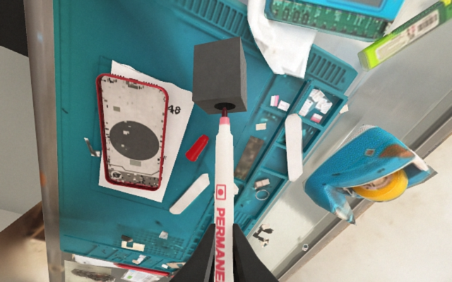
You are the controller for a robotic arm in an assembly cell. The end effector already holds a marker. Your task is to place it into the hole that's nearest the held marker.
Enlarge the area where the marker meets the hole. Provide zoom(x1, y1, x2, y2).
zoom(170, 40, 270, 140)
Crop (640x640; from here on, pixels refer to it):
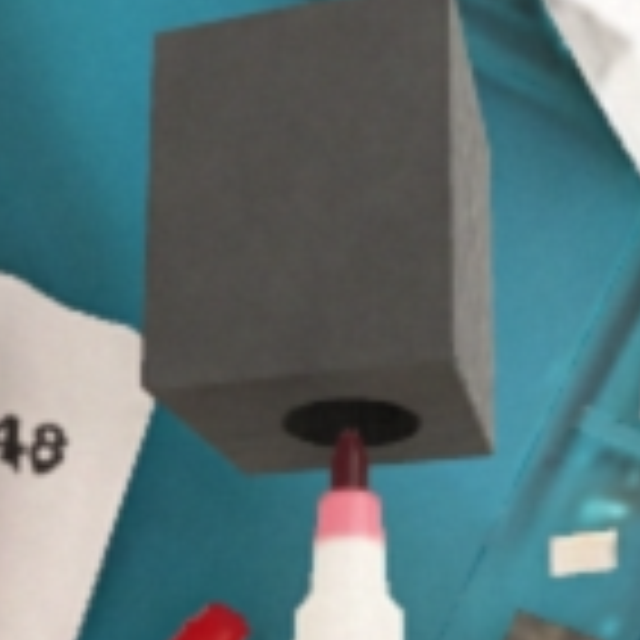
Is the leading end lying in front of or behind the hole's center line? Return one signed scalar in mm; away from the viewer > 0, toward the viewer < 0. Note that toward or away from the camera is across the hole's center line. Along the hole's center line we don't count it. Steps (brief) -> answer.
Leading end at (350, 430), hole at (351, 424)
Gap along the axis ≈ 0.8 mm
Pushed straight in, it lands at (350, 423)
Its miss has a component of 1.2 px toward the viewer
Scale that way ≈ 3.12 px/mm
Offset = 1.2 / 3.12 = 0.4 mm
=> -0.4
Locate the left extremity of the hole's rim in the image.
(280, 424)
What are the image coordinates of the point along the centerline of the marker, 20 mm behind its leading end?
(349, 599)
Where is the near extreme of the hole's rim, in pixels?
(351, 398)
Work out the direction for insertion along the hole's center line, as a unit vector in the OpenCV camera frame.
[0.00, -0.99, 0.15]
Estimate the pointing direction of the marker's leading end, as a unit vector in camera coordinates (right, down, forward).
[0.00, -0.98, 0.22]
